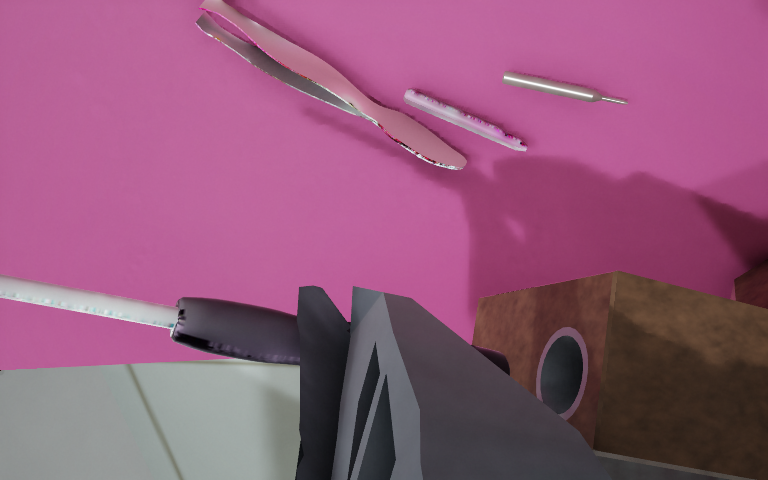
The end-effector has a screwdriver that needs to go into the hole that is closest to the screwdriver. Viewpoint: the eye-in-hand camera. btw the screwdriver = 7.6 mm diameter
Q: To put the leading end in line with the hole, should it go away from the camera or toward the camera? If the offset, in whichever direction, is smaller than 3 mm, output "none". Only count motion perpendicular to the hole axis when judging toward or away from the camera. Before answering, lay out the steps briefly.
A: Leading end at (497, 376), hole at (560, 374)
Gap along the axis ≈ 10.2 mm
Pushed straight in, it lands at (559, 388)
Its miss has a component of 0.8 px toward the camera
Scale that way ≈ 3.51 px/mm
Offset = 0.8 / 3.51 = 0.2 mm
Answer: none
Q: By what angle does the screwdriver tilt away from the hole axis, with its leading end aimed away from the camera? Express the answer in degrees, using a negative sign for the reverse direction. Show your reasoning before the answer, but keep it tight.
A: If it were straight, the screwdriver would be seen about 64° from end-on
It's seen about 56° from end-on
Its rear end leans 64 - 56 = 8° toward the camera, so its leading end points away from the camera
Answer: 8
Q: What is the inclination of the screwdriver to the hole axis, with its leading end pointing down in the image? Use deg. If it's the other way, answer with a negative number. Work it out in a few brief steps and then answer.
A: Leading end at (497, 376)
50 mm back along its center line: (152, 313)
If it were straight, that would be at (148, 304)
The difference has a component of 7.2 px down in the image
At about 8.17 px/mm, that's 7.2 / 8.17 = 0.9 mm
Its rear end leans asin(0.9 / 50) = 1° that way, so its leading end points up in the image
Answer: -1
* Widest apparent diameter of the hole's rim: 80 px
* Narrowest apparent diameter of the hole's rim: 41 px
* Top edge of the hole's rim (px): (567, 334)
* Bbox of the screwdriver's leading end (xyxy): [484, 351, 512, 401]
